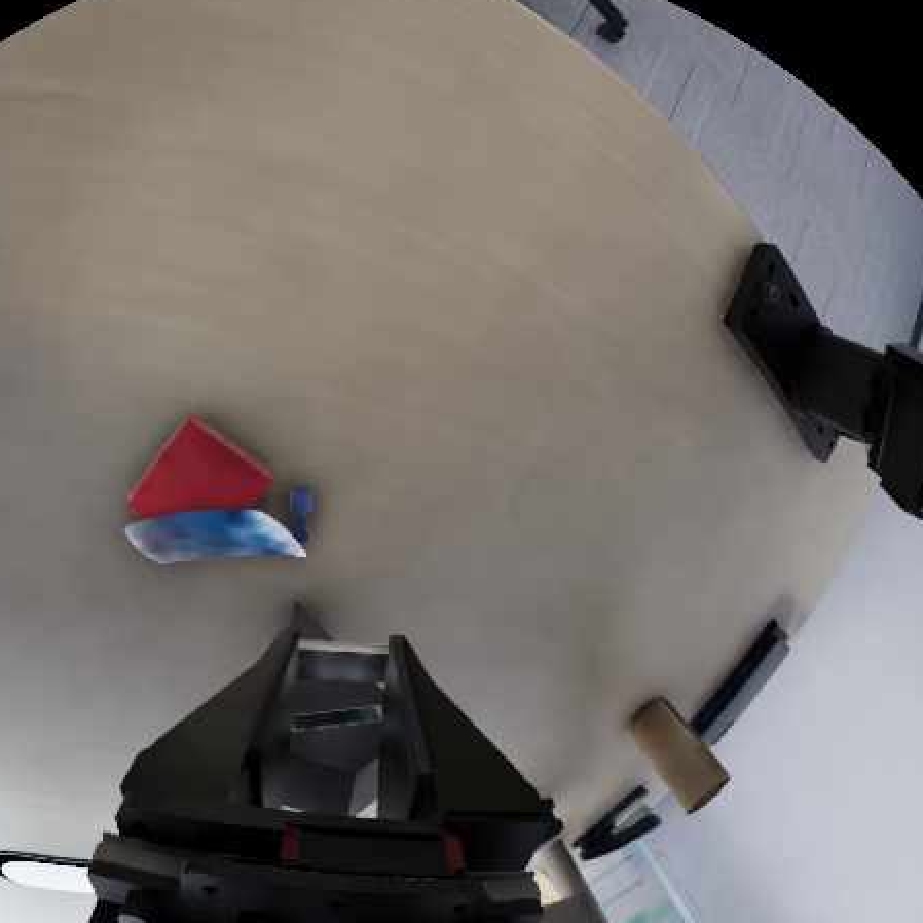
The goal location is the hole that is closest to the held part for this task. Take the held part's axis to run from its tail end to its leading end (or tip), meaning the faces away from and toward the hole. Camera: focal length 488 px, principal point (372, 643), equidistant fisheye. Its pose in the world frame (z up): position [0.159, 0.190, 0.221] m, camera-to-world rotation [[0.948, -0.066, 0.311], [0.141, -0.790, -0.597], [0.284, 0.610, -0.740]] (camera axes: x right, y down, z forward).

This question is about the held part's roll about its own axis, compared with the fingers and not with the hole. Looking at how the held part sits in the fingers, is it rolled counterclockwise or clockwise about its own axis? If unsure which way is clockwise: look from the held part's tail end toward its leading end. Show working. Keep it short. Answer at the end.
Across its leading end, its midline runs from (296, 673) to (387, 677)
Square in the fingers, that would run from (296, 670) to (388, 680)
So it's rolled about 6° counterclockwise
So: counterclockwise

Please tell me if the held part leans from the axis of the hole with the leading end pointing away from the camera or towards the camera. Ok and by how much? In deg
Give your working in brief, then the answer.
If it were straight, the held part would be seen about 49° from end-on
It's seen about 56° from end-on
Its tail end leans 56 - 49 = 7° away from the camera, so its leading end points towards the camera
So: 7° towards

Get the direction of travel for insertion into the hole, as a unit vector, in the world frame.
[0.00, -1.00, 0.00]

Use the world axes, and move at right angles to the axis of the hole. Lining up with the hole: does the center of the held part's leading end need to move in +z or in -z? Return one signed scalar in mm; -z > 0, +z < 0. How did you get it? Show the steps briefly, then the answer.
Move right ≈ -0.1 mm, along [0.94, 0.00, 0.33]
Move away from the camera ≈ -0.1 mm, along [0.33, 0.00, -0.94]
z: -0.1 × 0.33 + -0.1 × -0.94 = 0.1 mm
So: -0.1

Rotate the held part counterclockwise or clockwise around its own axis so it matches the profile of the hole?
counterclockwise

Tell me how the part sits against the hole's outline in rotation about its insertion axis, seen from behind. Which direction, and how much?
Clockwise, 11 degrees

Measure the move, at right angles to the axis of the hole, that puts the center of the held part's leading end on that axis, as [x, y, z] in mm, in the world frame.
[-0.1, 0.0, 0.0]
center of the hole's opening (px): (336, 718)
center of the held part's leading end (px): (342, 675)
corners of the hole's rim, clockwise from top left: (291, 716), (374, 706), (380, 720), (295, 731)
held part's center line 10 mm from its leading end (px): (346, 649)
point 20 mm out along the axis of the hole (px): (342, 676)
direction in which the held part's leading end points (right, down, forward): [-0.14, 0.85, 0.50]
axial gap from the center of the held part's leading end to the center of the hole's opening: 20.3 mm
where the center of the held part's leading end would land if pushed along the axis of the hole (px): (336, 718)
